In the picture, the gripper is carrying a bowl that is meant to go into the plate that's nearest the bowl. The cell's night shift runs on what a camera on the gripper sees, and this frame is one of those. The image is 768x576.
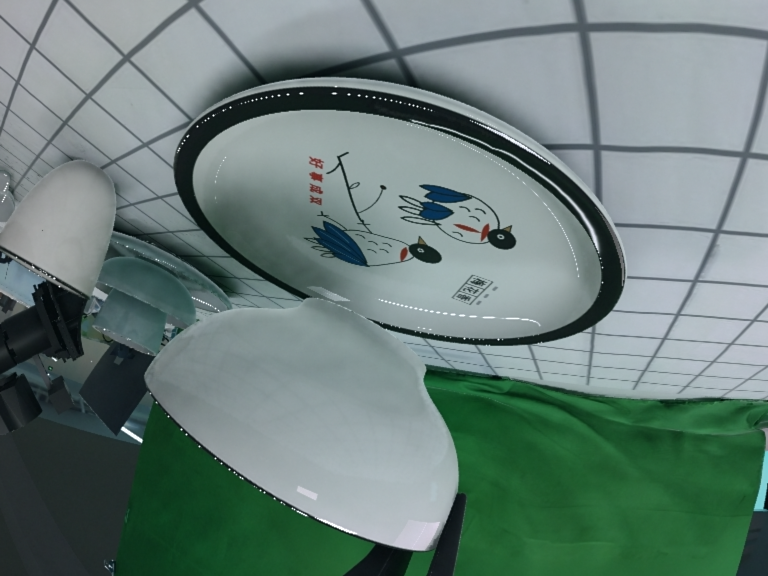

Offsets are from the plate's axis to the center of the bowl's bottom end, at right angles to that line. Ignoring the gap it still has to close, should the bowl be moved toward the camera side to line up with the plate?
No
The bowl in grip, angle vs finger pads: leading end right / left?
Right
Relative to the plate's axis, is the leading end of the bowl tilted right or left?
Right
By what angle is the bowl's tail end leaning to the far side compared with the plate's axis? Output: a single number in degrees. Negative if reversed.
-1.1
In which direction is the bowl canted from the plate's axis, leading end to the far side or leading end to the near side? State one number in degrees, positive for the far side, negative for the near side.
1.1
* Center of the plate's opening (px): (383,271)
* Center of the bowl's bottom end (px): (364,337)
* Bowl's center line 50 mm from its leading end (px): (292,457)
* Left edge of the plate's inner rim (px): (195,214)
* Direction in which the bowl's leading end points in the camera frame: [0.48, -0.80, 0.35]
